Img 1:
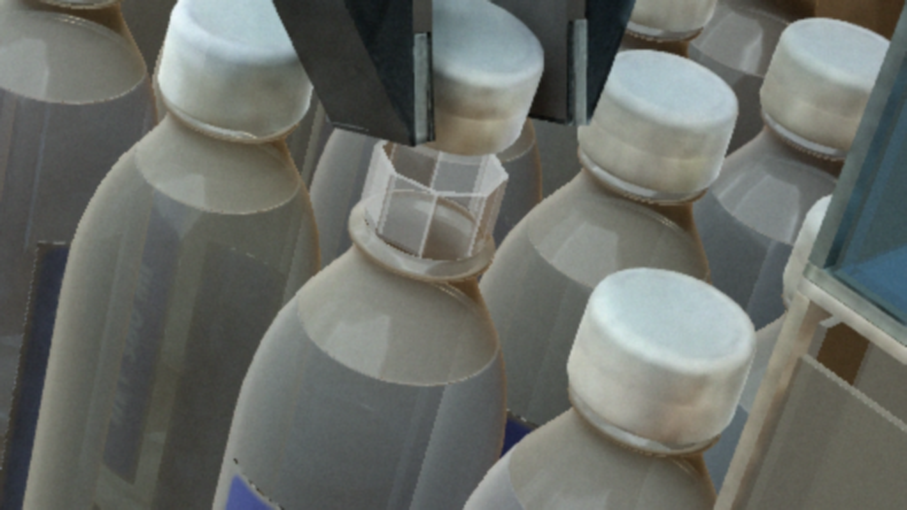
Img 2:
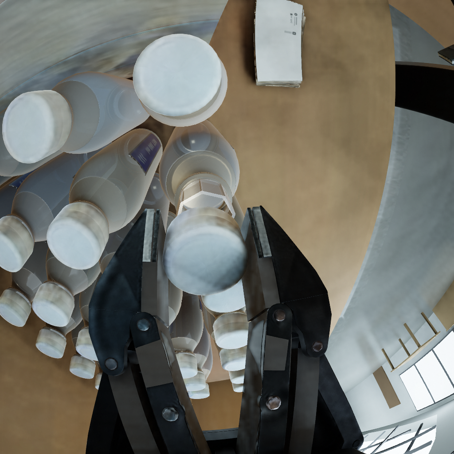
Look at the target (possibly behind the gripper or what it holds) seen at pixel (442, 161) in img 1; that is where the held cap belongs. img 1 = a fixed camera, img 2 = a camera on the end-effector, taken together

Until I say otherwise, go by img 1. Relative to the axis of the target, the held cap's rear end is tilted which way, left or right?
right

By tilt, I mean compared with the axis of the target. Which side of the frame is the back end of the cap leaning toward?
Right

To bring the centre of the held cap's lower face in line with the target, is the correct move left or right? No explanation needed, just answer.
right

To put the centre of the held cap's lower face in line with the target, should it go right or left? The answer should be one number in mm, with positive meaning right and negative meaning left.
3

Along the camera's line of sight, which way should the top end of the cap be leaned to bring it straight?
Away from the camera

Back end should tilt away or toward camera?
away

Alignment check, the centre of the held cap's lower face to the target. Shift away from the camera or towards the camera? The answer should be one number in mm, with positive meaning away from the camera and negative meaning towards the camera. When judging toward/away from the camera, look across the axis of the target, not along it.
-5

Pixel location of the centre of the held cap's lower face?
(441, 107)

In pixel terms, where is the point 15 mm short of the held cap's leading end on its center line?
(464, 44)

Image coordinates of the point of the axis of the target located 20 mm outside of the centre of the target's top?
(466, 73)

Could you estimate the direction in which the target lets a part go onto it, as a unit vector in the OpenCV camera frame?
[-0.23, 0.82, 0.52]

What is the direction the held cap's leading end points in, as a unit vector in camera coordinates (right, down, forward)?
[-0.30, 0.77, 0.56]

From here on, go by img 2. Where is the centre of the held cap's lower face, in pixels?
(203, 240)

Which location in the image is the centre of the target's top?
(205, 218)

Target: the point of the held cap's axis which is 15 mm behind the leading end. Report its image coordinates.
(205, 261)

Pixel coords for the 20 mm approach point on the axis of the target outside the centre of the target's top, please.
(209, 246)

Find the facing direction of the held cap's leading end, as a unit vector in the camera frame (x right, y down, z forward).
[-0.14, -0.47, 0.87]

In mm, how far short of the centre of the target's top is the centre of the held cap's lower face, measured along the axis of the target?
9 mm

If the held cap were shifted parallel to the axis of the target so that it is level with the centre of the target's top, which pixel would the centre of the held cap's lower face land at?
(202, 229)

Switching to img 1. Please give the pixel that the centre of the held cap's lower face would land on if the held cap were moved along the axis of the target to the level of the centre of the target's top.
(431, 144)

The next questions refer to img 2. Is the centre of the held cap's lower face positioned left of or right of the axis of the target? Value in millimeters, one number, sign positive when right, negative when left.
-2

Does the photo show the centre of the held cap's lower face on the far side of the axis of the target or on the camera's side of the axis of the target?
far side

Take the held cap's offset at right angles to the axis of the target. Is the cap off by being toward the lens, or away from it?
Away from the lens, 6 mm.

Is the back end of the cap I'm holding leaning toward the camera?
Yes.
